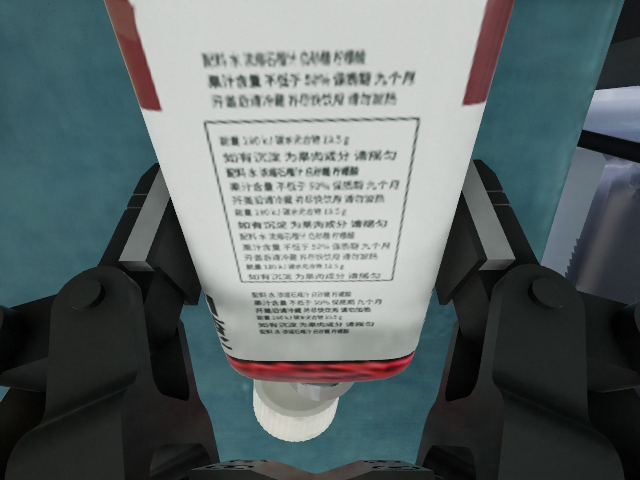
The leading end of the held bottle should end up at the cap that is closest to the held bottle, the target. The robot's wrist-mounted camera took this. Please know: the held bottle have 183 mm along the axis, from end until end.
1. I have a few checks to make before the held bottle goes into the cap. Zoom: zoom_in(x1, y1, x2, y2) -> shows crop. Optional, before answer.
zoom_in(160, 120, 520, 480)
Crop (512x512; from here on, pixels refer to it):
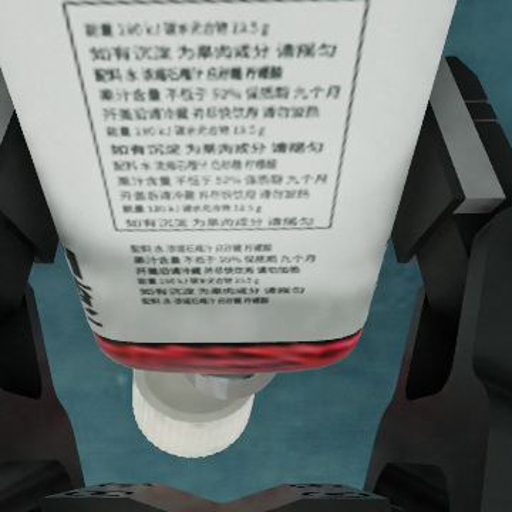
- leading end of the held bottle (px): [229, 346]
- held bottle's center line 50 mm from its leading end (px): [226, 231]
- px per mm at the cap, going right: 3.1
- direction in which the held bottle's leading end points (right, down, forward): [0.02, 0.82, 0.57]
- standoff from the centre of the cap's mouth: 9.3 mm
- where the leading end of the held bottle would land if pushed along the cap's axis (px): [226, 368]
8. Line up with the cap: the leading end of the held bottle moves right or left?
left
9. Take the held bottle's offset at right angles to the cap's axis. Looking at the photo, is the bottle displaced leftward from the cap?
No
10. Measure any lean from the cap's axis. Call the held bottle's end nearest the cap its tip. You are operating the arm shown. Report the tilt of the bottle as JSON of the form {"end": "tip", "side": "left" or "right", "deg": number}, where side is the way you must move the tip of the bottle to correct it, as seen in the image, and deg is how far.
{"end": "tip", "side": "left", "deg": 6.8}
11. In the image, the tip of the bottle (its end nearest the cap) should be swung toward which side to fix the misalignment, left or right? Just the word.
left
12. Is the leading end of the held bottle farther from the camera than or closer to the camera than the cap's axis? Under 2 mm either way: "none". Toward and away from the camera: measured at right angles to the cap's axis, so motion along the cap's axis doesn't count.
none
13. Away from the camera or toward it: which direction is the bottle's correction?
Toward the camera.
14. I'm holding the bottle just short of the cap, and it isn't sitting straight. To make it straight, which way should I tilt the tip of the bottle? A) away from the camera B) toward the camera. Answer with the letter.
B
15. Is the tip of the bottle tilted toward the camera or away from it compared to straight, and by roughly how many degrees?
Away from the camera, 13.3°
